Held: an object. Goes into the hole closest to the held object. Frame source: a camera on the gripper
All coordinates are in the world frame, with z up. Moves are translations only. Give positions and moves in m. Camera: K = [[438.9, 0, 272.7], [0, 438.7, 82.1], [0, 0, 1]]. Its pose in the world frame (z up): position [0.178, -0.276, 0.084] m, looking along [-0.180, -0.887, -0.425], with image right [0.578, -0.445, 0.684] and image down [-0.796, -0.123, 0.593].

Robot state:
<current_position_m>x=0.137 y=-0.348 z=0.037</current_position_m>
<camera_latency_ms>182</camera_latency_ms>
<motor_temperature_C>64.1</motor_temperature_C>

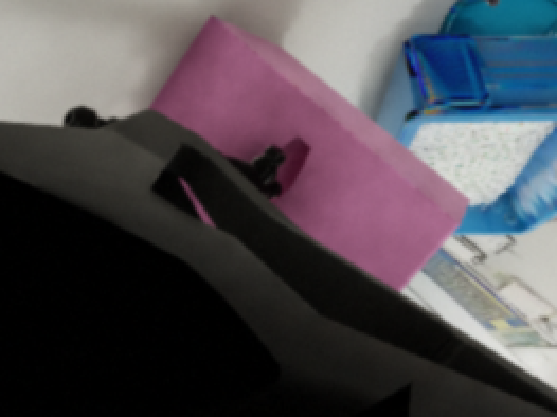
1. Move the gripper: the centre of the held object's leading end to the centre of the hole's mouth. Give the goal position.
x=0.140 y=-0.350 z=0.035
